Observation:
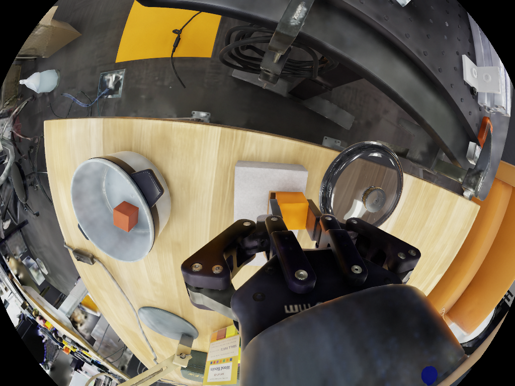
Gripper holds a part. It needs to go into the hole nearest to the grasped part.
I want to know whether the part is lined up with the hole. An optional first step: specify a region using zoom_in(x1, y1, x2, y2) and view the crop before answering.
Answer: zoom_in(240, 150, 340, 250)
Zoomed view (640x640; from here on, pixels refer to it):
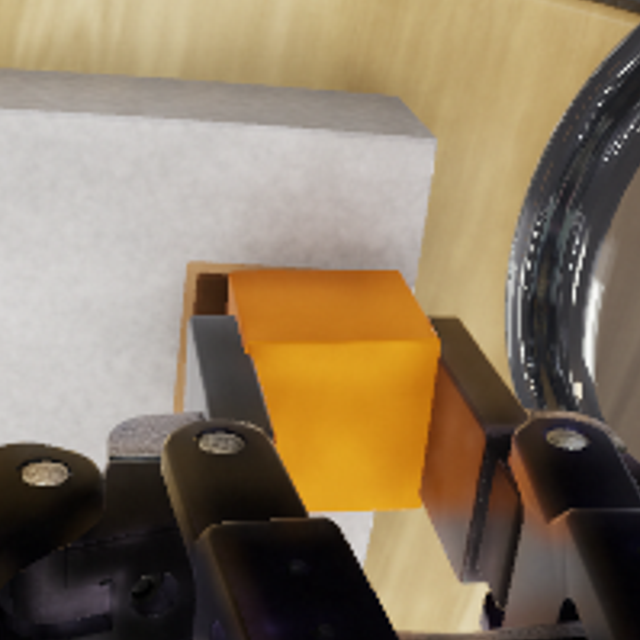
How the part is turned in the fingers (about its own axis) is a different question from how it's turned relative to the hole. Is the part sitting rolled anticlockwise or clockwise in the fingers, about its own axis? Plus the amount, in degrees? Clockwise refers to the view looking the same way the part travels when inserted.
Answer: 1.5° anticlockwise
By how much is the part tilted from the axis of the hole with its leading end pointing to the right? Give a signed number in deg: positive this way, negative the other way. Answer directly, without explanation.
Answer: -0.3
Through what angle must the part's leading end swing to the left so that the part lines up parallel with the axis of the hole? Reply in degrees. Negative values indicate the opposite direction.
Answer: -0.3
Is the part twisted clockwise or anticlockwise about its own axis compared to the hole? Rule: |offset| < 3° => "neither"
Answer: Anticlockwise
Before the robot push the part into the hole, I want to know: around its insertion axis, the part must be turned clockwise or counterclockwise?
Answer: Clockwise
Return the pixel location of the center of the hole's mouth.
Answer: (277, 360)
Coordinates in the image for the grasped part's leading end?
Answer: (310, 349)
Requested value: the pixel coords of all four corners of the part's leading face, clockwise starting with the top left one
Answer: (228, 269), (400, 268), (386, 423), (223, 426)
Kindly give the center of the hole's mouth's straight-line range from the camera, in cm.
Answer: 18.8 cm
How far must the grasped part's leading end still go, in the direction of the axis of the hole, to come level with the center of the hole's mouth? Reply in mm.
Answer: 1.2 mm
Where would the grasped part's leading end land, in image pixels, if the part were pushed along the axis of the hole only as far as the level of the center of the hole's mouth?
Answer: (309, 346)
